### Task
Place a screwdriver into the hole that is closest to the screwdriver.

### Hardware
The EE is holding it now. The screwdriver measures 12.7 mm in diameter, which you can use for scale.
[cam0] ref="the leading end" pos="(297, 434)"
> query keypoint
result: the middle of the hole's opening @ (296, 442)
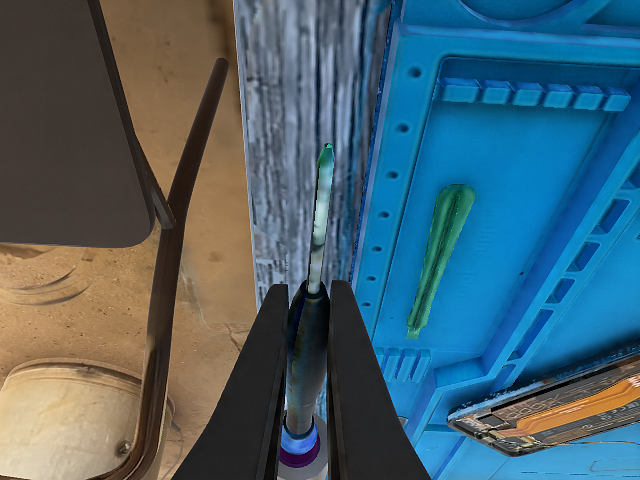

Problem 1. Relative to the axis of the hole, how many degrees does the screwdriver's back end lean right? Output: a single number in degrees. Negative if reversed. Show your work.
Leading end at (297, 434)
50 mm back along its center line: (304, 368)
If it were straight, that would be at (306, 354)
The difference has a component of 0.1 px left
At about 4.06 px/mm, that's 0.1 / 4.06 = 0.0 mm
Its back end leans asin(0.0 / 50) = 0° that way
So: 0

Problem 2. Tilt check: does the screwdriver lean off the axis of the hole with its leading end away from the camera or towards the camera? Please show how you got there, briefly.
If it were straight, the screwdriver would be seen about 22° from end-on
It's seen about 17° from end-on
Its back end leans 22 - 17 = 5° towards the camera, so its leading end points away from the camera
So: away

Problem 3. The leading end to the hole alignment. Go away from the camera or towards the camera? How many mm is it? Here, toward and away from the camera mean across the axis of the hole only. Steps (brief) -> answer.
Leading end at (297, 434), hole at (296, 442)
Gap along the axis ≈ 7.6 mm
Pushed straight in, it lands at (296, 443)
Its miss has a component of 0.9 px towards the camera
Scale that way ≈ 3.03 px/mm
Offset = 0.9 / 3.03 = 0.3 mm
So: away, 0.3 mm

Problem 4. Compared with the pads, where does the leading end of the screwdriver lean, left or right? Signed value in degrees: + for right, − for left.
-2

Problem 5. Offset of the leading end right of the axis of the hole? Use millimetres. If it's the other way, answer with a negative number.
0.0
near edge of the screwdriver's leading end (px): (295, 455)
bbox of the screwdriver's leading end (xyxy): [277, 414, 317, 455]
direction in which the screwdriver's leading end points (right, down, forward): [-0.07, 0.64, 0.77]
